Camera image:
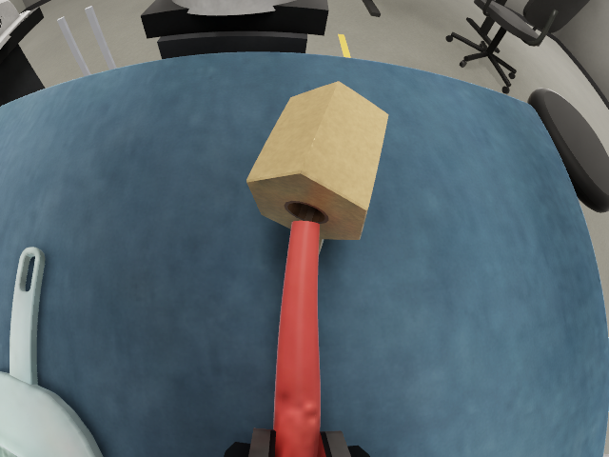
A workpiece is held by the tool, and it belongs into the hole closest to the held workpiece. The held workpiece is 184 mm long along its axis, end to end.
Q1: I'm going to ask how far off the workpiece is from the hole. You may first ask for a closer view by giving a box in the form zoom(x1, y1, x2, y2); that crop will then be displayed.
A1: zoom(160, 170, 380, 390)
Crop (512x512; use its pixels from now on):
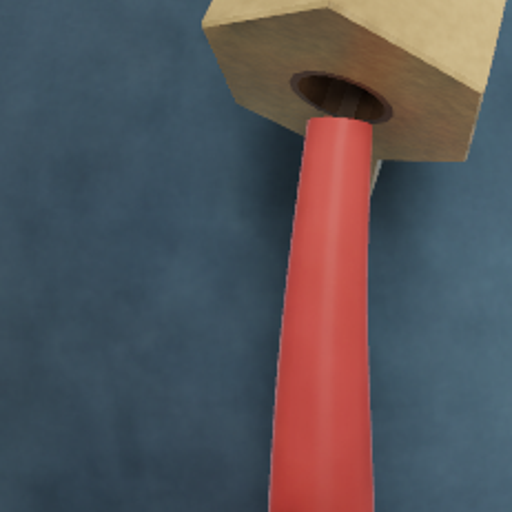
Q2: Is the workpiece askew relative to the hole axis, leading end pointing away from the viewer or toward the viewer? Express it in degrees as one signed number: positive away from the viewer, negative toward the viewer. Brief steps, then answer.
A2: If it were straight, the workpiece would be seen about 66° from end-on
It's seen about 79° from end-on
Its rear end leans 79 - 66 = 13° away from the viewer, so its leading end points toward the viewer
Answer: -13
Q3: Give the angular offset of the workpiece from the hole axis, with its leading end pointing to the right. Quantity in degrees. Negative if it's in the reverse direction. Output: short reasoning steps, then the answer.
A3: Leading end at [339, 123]
30 mm back along its center line: [321, 369]
If it were straight, that would be at [256, 360]
The difference has a component of 67.8 px to the right
At about 8.7 px/mm, that's 67.8 / 8.7 = 7.8 mm
Its rear end leans asin(7.8 / 30) = 15° that way, so its leading end points to the left
Answer: -15
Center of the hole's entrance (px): [341, 98]
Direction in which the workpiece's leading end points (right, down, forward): [0.07, -0.98, 0.17]
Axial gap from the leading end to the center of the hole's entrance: 3.2 mm
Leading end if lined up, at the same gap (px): [333, 120]
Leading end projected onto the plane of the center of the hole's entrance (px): [347, 101]
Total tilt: 19°
